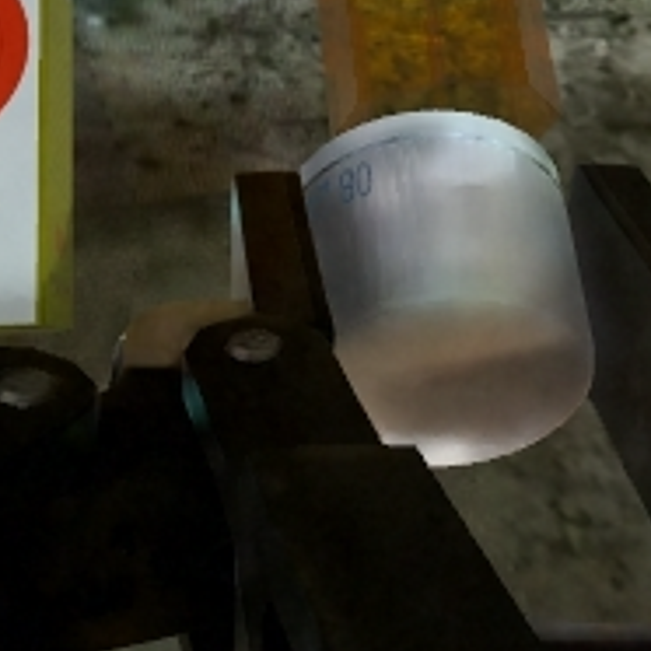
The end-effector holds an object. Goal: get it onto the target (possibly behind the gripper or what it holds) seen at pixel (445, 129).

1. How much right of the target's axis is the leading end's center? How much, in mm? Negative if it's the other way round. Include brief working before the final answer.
Leading end at (421, 206), target at (445, 129)
Gap along the axis ≈ 7.4 mm
Pushed straight on, it lands at (413, 146)
Its miss has a component of 34.4 px left
Scale that way ≈ 8.92 px/mm
Offset = 34.4 / 8.92 = 3.9 mm
Answer: -3.9

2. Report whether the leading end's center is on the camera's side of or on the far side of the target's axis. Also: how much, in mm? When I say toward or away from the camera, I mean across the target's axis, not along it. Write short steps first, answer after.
Leading end at (421, 206), target at (445, 129)
Gap along the axis ≈ 7.4 mm
Pushed straight on, it lands at (413, 146)
Its miss has a component of 12.4 px away from the camera
Scale that way ≈ 3.63 px/mm
Offset = 12.4 / 3.63 = 3.4 mm
Answer: Far side, 3.4 mm

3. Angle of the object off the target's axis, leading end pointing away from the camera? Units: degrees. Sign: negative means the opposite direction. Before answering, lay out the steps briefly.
If it were straight, the object would be seen about 68° from end-on
It's seen about 49° from end-on
Its back end leans 68 - 49 = 19° towards the camera, so its leading end points away from the camera
Answer: 19
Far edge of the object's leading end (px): (435, 291)
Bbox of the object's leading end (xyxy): [284, 111, 560, 290]
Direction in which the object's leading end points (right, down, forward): [0.02, -0.65, 0.76]
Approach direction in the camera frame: [-0.04, -0.86, 0.51]
